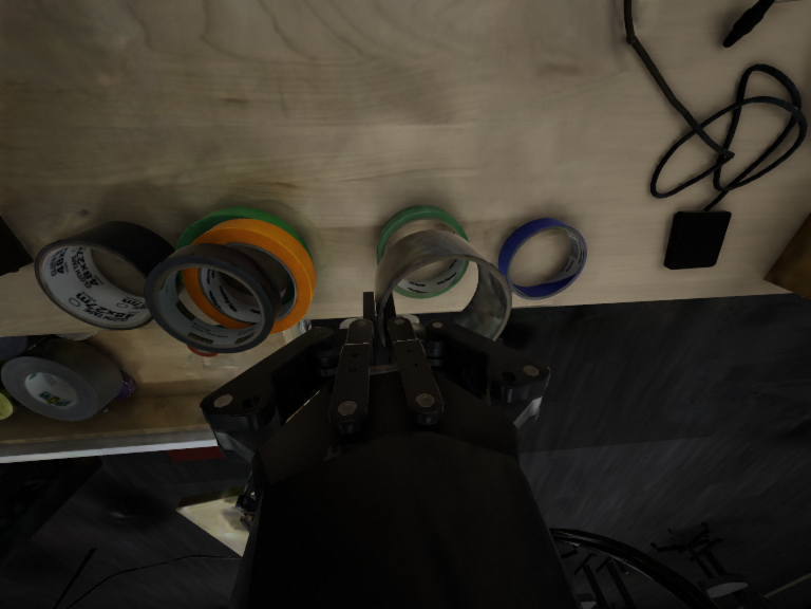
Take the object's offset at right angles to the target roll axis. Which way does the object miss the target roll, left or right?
left

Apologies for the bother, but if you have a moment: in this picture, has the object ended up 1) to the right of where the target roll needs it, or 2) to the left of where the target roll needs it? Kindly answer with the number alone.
2

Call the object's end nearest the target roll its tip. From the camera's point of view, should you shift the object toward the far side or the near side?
The far side

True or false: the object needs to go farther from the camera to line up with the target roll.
True

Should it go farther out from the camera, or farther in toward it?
Farther out from the camera, 16 mm.

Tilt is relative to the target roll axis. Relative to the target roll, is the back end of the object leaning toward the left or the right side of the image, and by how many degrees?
Toward the right side, 4 degrees
